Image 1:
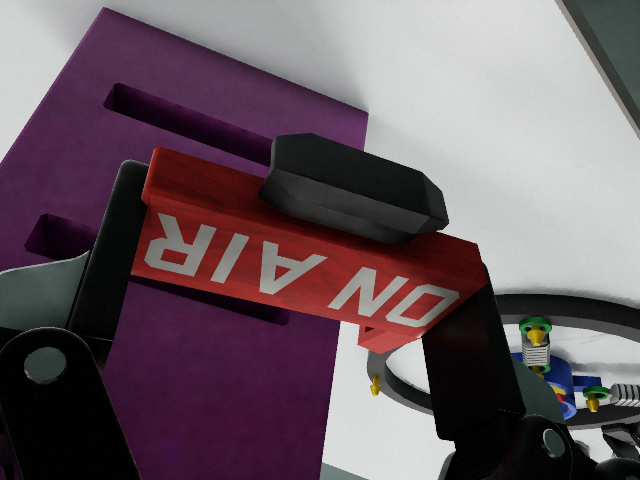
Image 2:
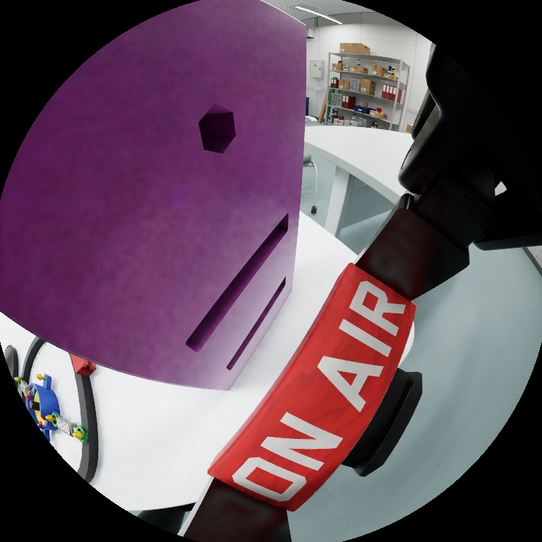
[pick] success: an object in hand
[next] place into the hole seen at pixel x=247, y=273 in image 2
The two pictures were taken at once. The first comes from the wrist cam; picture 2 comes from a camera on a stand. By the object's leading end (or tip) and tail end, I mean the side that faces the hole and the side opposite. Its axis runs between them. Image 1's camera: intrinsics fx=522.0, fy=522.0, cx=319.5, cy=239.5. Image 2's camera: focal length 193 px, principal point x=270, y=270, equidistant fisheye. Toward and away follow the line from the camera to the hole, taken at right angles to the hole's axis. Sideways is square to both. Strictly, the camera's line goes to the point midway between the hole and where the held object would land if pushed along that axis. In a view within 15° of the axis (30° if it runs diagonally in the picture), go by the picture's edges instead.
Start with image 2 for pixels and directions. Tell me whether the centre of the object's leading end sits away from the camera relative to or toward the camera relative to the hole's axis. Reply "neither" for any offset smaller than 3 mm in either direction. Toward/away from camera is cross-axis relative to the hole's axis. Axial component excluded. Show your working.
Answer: Image 2: leading end at x=283, y=371, hole at x=247, y=273
Image 1: leading end at x=286, y=289, hole at x=168, y=271
Let g be the gap along the axis, d the offset away from image 2's camera, and s the offset downward in image 2
s ≈ 22.9 mm
In image 2 it looks 19.2 mm out along the axis: 0.91 g + 0.41 d - 0.07 s = 19.2
In image 1 it looks 2.1 mm out along the axis: 0.45 g + 0.87 d + 0.22 s = 2.1
Solving: g = 31.8 mm, d = -19.8 mm
So: toward

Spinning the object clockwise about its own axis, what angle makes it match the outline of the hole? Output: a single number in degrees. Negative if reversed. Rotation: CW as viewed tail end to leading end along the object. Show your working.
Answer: Across its leading end, its midline runs from x=209, y=464 to x=344, y=267
Matched to the hole, that would run from x=205, y=471 to x=339, y=274
So it's rolled about 7° counterclockwise
So: 7

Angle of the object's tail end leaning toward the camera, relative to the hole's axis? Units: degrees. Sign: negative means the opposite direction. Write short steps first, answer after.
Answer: If it were straight, the object would be seen about 89° from end-on
It's seen about 96° from end-on
Its tail end leans 96 - 89 = 7° away from the camera, so its leading end points toward the camera
So: -7
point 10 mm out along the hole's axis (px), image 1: x=173, y=255
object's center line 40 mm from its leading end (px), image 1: x=367, y=178
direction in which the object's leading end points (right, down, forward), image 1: [-0.42, 0.58, 0.70]
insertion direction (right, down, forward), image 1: [-0.35, 0.48, 0.80]
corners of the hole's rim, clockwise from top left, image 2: x=288, y=211, x=287, y=230, x=197, y=353, x=183, y=344
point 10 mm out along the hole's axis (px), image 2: x=268, y=283
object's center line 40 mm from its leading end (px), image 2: x=391, y=425
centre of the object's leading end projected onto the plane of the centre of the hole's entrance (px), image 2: x=194, y=317
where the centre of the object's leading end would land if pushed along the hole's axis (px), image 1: x=253, y=334
